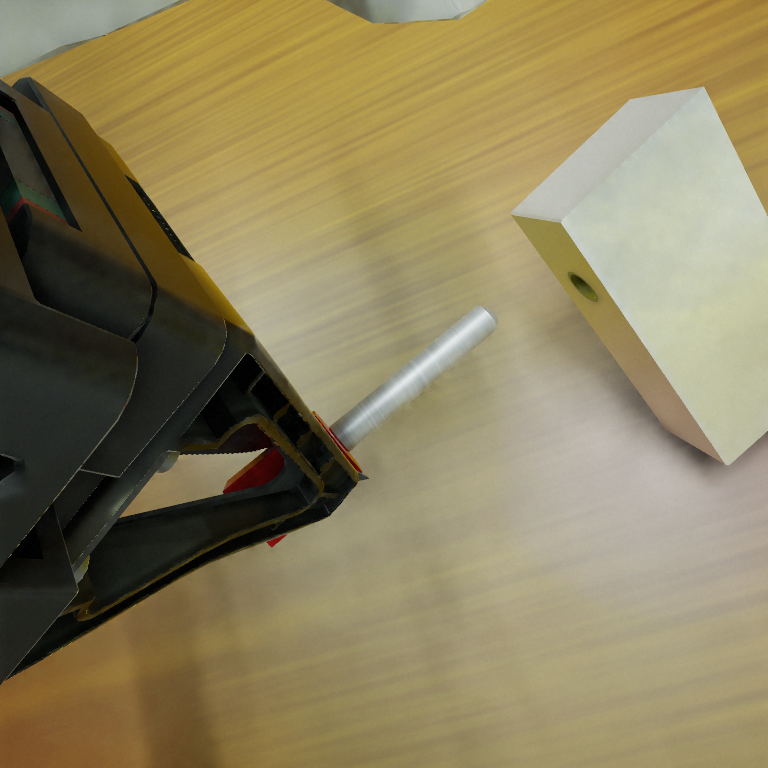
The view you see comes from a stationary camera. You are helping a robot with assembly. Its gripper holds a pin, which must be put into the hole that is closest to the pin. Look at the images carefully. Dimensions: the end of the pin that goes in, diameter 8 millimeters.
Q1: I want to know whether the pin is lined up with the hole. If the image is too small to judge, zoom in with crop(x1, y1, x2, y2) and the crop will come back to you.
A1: crop(370, 150, 670, 450)
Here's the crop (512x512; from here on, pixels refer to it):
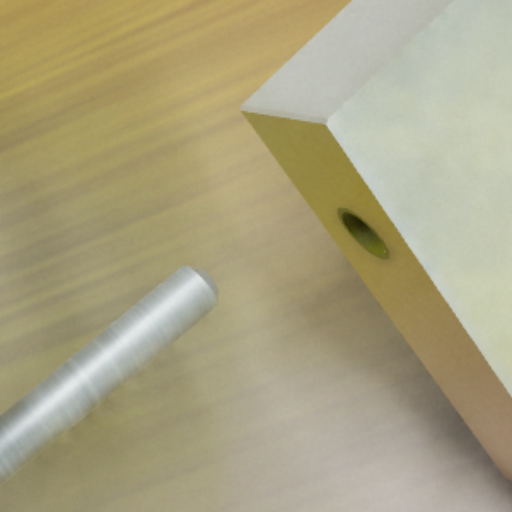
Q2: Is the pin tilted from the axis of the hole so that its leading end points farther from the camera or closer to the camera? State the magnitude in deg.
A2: 8° farther
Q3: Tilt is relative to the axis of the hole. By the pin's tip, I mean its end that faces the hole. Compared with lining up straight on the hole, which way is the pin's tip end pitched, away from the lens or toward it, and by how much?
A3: Away from the lens, 8°
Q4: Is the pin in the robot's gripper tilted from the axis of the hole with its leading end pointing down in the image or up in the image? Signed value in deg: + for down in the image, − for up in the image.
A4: 3
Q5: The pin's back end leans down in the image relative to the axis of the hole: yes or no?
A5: No
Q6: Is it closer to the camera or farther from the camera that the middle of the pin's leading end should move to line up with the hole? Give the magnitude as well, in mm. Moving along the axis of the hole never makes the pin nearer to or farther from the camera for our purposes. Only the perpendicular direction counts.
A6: 2.8 mm farther
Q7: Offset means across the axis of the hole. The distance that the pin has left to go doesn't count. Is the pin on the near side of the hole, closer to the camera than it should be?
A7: Yes
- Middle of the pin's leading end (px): (206,280)
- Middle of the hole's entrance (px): (363,233)
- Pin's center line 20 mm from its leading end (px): (104,365)
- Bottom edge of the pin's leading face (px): (224,301)
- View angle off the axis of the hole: 73°
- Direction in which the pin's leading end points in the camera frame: [0.77, -0.63, 0.08]
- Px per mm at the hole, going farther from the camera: 2.0
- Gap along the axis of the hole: 21.9 mm
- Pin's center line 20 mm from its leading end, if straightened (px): (108,372)
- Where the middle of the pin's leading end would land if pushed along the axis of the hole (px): (316,178)
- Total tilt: 9°
